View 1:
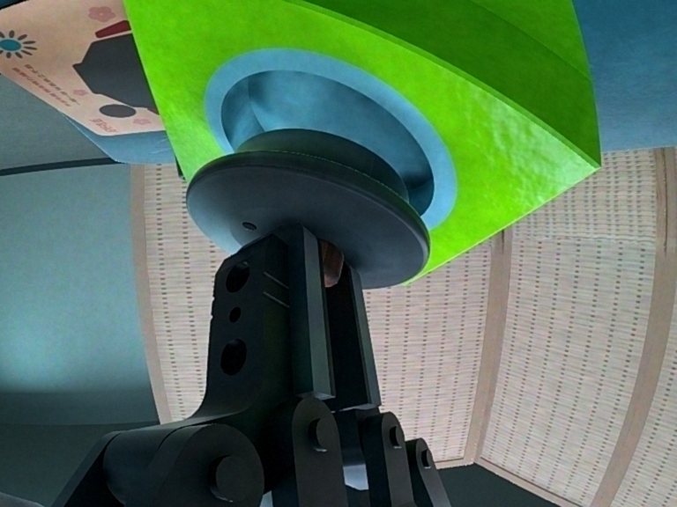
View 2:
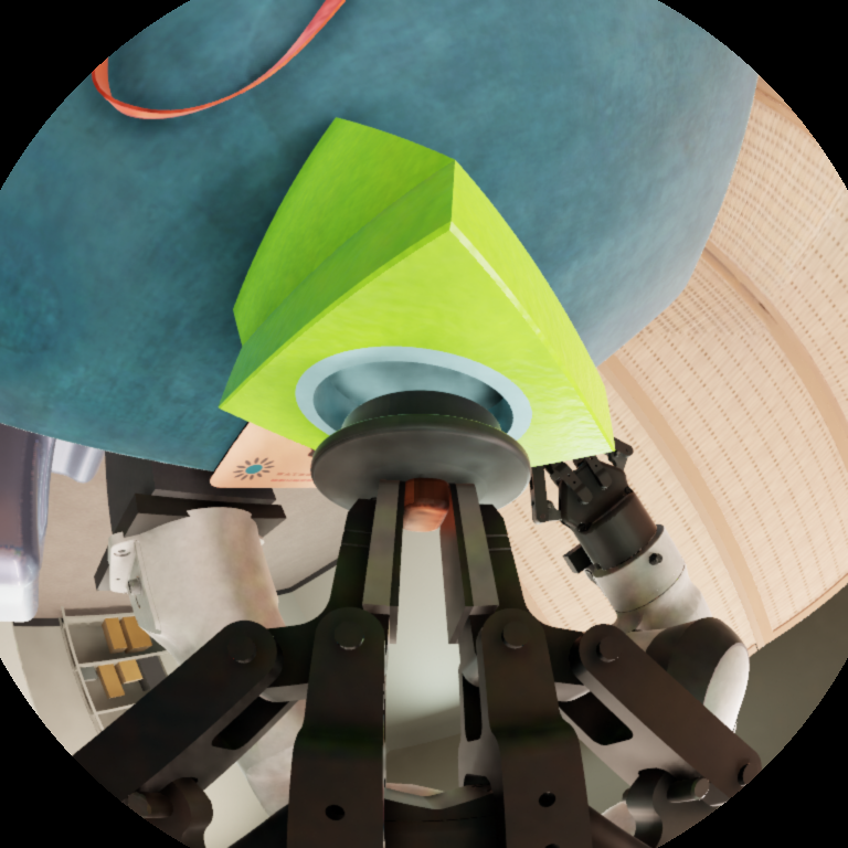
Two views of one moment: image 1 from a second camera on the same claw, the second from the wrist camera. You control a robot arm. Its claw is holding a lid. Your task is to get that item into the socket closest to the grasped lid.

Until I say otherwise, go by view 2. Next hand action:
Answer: Tilt the lid's rear end 4.1° left and 10.4° away from the camera, pivoting on its leading end. Move the lid 3.6 mm left. Then push it straight in.
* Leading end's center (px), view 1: [317, 192]
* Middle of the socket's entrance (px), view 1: [320, 163]
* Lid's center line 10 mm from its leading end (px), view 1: [307, 224]
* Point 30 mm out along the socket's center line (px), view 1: [268, 259]
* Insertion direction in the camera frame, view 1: [0.39, -0.86, 0.34]
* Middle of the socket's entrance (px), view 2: [411, 420]
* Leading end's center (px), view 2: [421, 442]
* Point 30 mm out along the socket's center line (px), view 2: [401, 515]
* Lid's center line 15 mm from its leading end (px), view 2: [420, 487]
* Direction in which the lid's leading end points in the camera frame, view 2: [0.01, -0.82, 0.58]
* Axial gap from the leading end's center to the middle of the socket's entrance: 7.0 mm
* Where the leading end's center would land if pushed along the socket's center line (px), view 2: [423, 421]
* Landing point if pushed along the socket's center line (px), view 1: [327, 172]
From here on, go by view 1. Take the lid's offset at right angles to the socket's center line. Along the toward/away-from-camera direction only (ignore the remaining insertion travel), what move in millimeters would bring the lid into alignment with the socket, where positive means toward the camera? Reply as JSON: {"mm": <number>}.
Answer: {"mm": 2.0}
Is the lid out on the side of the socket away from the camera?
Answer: Yes
